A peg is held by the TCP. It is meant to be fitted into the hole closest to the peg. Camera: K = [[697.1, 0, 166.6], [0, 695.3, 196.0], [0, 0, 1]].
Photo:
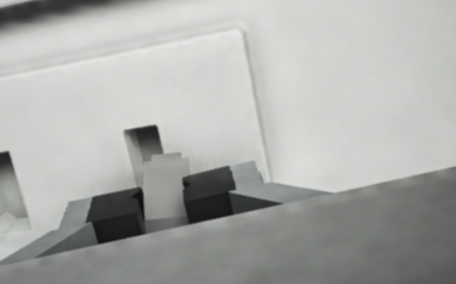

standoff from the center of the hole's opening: 3.3 mm

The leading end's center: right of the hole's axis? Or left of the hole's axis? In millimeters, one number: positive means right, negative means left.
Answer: 5.3

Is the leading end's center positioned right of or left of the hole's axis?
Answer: right
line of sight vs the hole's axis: 22 degrees

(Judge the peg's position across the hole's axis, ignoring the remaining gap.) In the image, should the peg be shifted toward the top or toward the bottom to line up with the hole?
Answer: Toward the top

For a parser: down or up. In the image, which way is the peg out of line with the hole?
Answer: down

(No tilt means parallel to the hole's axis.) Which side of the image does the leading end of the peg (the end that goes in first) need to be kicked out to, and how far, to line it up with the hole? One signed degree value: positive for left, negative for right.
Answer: -11°
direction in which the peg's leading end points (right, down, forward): [0.00, -0.35, 0.94]
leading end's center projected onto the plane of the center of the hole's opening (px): (173, 187)
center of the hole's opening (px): (150, 171)

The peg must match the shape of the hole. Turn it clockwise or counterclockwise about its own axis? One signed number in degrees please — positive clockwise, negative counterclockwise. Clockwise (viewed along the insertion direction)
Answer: -7

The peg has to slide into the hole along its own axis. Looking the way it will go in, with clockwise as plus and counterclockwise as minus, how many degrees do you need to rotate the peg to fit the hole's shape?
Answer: -7°
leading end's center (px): (170, 192)

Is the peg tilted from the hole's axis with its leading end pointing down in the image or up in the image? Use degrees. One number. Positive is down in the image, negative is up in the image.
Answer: 0

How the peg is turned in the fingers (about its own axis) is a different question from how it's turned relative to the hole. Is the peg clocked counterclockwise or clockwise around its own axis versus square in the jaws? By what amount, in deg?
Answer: 8 degrees clockwise
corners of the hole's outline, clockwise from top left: (122, 130), (156, 124), (176, 212), (143, 216)
